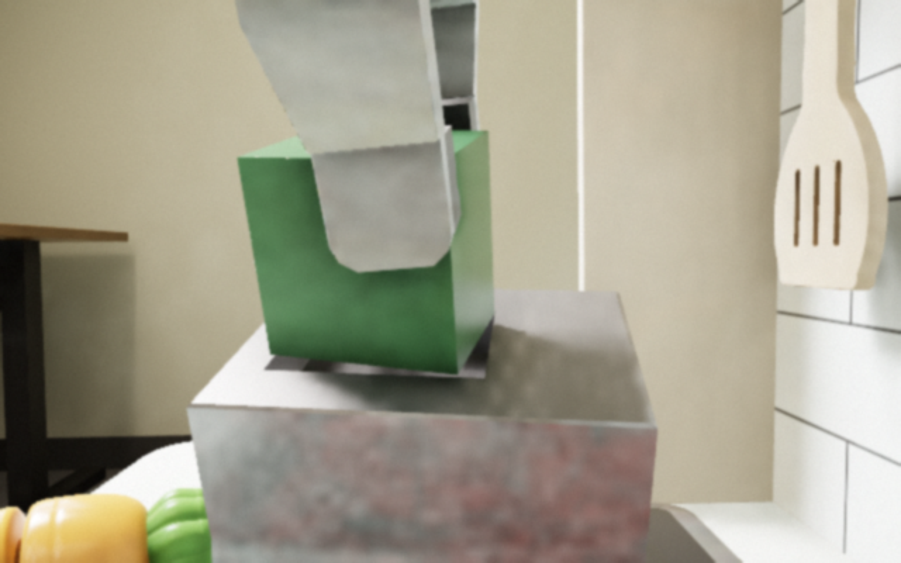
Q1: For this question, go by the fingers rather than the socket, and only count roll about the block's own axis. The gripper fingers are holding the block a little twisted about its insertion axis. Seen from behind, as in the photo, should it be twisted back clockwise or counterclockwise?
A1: Counterclockwise
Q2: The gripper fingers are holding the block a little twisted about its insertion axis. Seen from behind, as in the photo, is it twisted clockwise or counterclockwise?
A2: Clockwise
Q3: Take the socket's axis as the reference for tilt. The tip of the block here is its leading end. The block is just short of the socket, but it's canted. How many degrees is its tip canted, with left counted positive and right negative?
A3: -2°
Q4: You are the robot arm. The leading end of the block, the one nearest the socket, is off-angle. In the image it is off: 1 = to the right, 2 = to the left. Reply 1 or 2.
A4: 1
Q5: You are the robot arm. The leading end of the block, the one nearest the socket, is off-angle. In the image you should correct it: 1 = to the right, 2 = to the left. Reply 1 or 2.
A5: 2
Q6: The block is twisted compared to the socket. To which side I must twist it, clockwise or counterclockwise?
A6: Counterclockwise
